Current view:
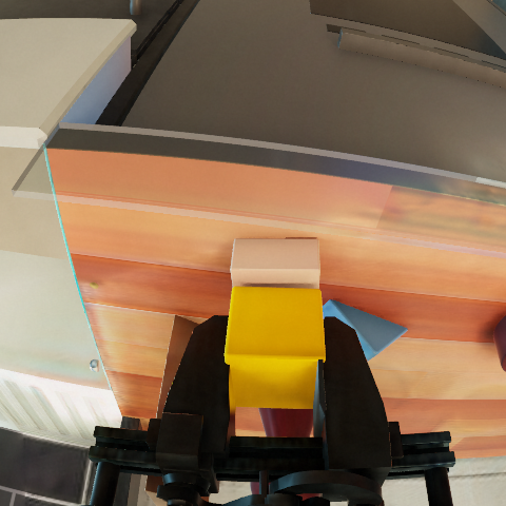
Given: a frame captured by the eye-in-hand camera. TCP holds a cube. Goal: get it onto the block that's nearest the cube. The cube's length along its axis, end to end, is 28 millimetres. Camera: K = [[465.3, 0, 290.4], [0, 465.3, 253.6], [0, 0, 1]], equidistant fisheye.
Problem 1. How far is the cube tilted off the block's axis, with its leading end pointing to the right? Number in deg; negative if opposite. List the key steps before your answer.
Leading end at (275, 315)
20 mm back along its center line: (274, 363)
If it were straight, that would be at (274, 366)
The difference has a component of 0.5 px to the right
At about 3.22 px/mm, that's 0.5 / 3.22 = 0.2 mm
Its back end leans asin(0.2 / 20) = 1° that way, so its leading end points to the left
So: -1
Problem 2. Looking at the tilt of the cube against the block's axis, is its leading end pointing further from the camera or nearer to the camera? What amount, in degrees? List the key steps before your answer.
Leading end at (275, 315)
20 mm back along its center line: (274, 363)
If it were straight, that would be at (274, 366)
The difference has a component of 3.0 px nearer to the camera
At about 1.59 px/mm, that's 3.0 / 1.59 = 1.9 mm
Its back end leans asin(1.9 / 20) = 5° that way, so its leading end points further from the camera
So: Further, 5 deg
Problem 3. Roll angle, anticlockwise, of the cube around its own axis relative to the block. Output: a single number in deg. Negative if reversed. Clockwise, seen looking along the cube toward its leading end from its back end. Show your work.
Across its leading end, its midline runs from (234, 313) to (317, 316)
Matched to the block, that would run from (234, 315) to (317, 315)
So it's rolled about 3° clockwise
So: -3
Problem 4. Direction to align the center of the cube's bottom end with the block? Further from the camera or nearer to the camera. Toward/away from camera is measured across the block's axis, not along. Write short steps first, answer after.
Leading end at (275, 315), block at (276, 298)
Gap along the axis ≈ 3.6 mm
Pushed straight on, it lands at (276, 306)
Its miss has a component of 8.8 px further from the camera
Scale that way ≈ 1.8 px/mm
Offset = 8.8 / 1.8 = 4.9 mm
So: Nearer
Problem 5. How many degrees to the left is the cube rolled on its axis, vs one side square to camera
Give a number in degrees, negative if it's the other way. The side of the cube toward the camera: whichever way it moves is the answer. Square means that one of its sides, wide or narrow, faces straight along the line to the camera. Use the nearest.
0
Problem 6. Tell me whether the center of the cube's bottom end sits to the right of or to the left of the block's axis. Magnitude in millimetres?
Right, 0.2 mm
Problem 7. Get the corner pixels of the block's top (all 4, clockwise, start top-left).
(229, 269), (320, 270), (316, 322), (237, 322)
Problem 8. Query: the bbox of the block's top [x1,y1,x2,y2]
[229, 269, 320, 322]
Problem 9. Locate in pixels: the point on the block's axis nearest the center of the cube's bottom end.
(275, 306)
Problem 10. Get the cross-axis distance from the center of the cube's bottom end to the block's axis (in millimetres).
4.9 mm
